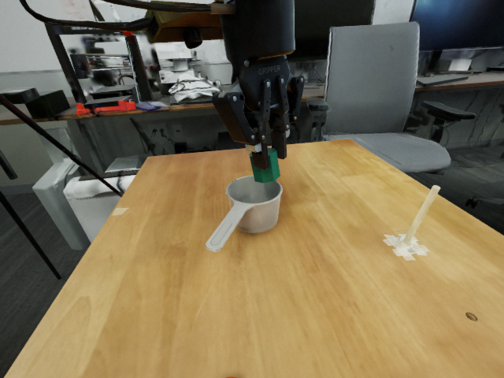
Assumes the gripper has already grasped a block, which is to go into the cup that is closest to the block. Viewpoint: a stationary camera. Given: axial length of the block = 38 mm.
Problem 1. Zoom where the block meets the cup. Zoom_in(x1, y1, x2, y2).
zoom_in(220, 120, 350, 250)
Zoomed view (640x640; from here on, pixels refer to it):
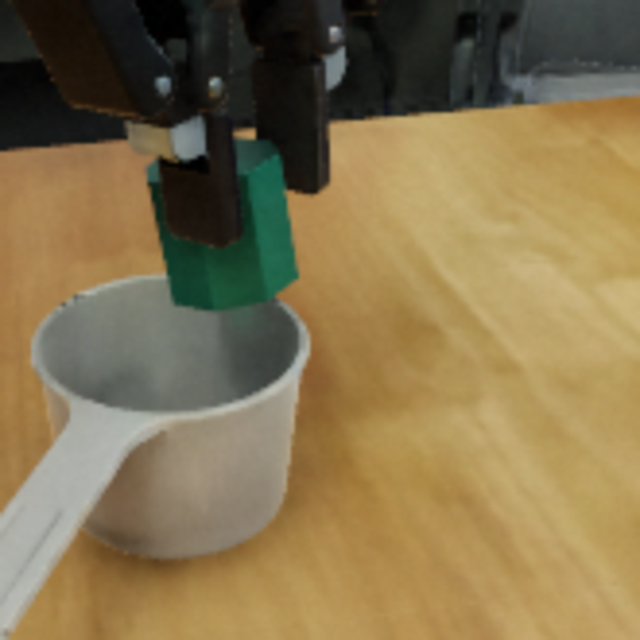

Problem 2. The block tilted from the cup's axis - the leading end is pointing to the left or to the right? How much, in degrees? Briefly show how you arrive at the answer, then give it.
Leading end at [233, 281]
10 mm back along its center line: [227, 251]
If it were straight, that would be at [232, 251]
The difference has a component of 5.4 px to the left
At about 3.42 px/mm, that's 5.4 / 3.42 = 1.6 mm
Its top leans asin(1.6 / 10) = 9° that way, so its leading end points to the right
So: right, 9°

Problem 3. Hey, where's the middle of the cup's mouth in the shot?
[169, 338]

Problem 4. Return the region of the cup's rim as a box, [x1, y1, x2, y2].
[39, 277, 299, 411]

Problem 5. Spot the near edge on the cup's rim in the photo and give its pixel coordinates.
[167, 412]

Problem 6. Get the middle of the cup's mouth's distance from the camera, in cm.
34.5 cm

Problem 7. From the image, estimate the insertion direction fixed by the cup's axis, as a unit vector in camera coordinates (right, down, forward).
[0.04, 0.85, 0.52]

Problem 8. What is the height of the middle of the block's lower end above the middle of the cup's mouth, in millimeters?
22.2 mm

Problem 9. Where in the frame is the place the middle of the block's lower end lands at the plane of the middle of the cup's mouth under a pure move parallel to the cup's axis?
[233, 345]
